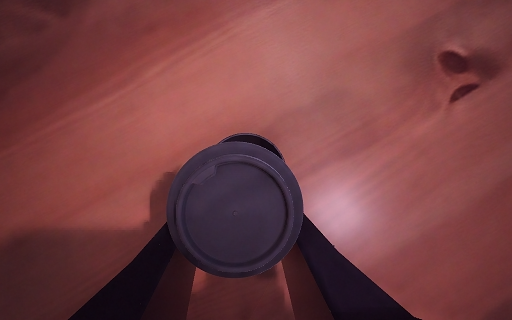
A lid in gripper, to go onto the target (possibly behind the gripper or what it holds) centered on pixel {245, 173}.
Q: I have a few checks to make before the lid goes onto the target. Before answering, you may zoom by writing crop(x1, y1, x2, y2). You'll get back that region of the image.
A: crop(130, 70, 360, 300)
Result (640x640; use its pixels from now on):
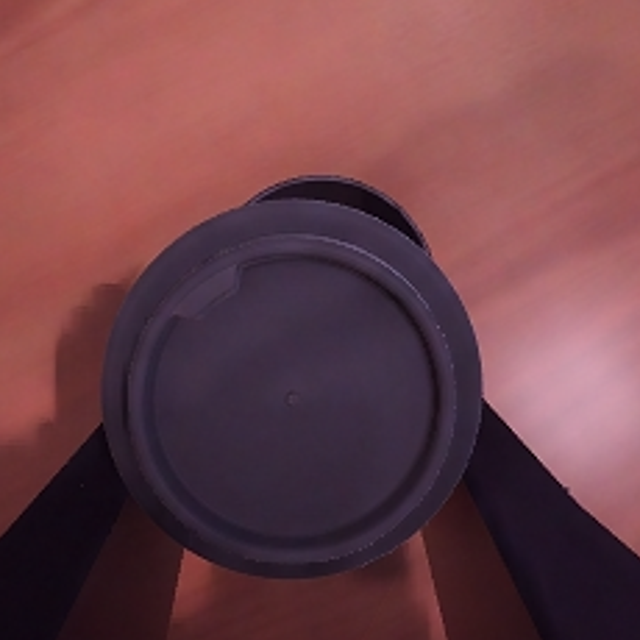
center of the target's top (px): (322, 288)
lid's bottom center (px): (294, 386)
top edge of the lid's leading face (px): (295, 198)
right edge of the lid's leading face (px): (479, 385)
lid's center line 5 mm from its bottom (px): (293, 396)
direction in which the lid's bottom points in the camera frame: [-0.05, -0.04, 1.00]
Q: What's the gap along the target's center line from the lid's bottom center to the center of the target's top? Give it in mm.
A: Unclear when looking along the axis: roughly 22 to 35 mm. A side view would help.
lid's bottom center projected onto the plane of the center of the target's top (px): (298, 385)
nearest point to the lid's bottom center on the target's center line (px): (326, 256)
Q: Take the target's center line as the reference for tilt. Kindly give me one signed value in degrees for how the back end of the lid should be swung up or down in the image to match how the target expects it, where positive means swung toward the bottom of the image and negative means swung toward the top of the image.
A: -11°
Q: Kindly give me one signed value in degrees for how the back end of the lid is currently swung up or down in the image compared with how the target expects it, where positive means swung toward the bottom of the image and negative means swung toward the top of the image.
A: +11°
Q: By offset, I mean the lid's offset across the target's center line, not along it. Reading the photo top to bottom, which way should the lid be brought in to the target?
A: Toward the top
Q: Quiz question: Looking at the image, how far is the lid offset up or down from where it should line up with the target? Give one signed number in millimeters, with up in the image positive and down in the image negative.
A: -13 mm
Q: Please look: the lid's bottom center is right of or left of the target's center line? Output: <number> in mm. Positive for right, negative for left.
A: -3
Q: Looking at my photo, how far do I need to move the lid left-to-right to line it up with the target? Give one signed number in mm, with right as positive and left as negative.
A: +3 mm
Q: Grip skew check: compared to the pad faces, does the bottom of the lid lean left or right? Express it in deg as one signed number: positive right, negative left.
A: 0
